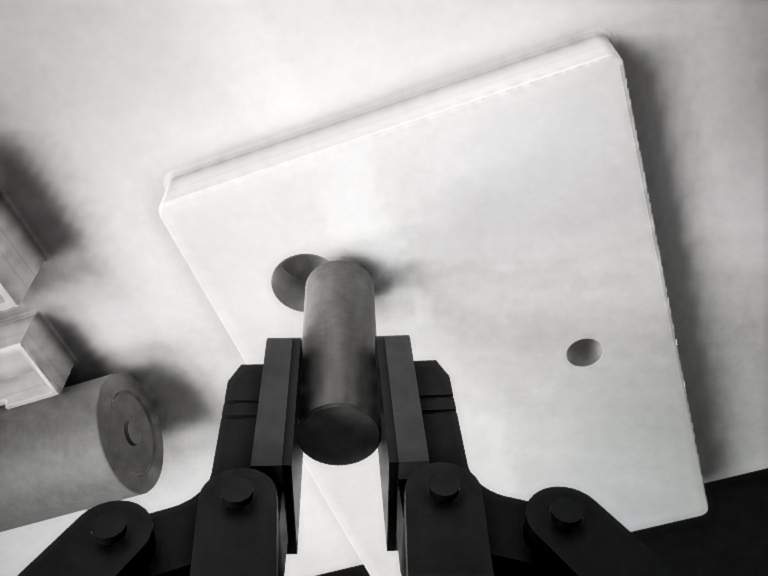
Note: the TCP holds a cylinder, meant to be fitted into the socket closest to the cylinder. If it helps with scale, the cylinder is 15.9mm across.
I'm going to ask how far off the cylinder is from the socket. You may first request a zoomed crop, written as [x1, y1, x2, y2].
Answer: [210, 170, 540, 500]
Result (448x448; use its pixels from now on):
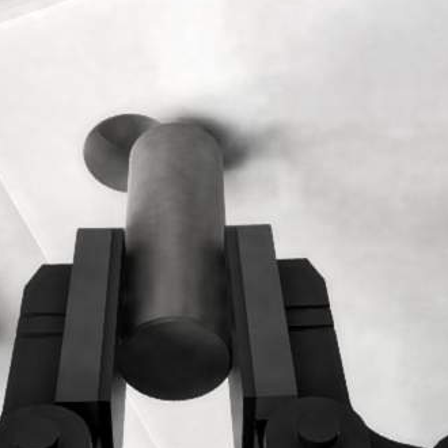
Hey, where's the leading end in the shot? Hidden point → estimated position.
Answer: [176, 160]
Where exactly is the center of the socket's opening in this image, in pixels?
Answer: [132, 154]
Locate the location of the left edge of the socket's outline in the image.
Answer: [83, 151]
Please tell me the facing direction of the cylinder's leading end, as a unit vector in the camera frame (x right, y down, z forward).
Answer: [-0.04, -0.56, 0.83]
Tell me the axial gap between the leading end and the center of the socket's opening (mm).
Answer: 3.7 mm
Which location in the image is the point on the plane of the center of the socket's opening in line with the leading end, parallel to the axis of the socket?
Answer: [176, 147]
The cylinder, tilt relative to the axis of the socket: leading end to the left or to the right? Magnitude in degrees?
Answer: Left, 1°
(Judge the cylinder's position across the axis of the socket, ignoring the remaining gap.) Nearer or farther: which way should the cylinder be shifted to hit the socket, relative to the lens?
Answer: Farther
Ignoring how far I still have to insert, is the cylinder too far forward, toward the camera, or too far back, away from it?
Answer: It's too far forward.
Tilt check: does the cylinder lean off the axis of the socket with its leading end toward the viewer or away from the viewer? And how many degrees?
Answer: Away, 1°
